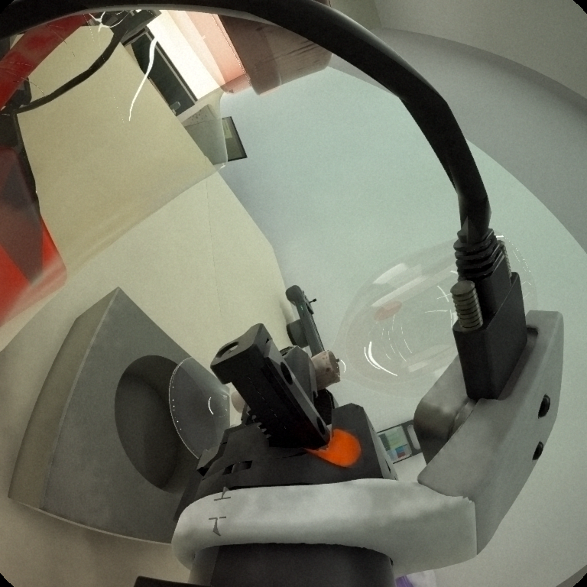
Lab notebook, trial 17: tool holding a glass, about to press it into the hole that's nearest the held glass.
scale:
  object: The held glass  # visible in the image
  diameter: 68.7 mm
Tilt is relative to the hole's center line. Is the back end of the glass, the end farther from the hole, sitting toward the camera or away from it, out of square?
Toward the camera
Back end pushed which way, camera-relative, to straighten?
Away from the camera.
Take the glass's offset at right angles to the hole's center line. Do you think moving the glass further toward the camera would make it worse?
No
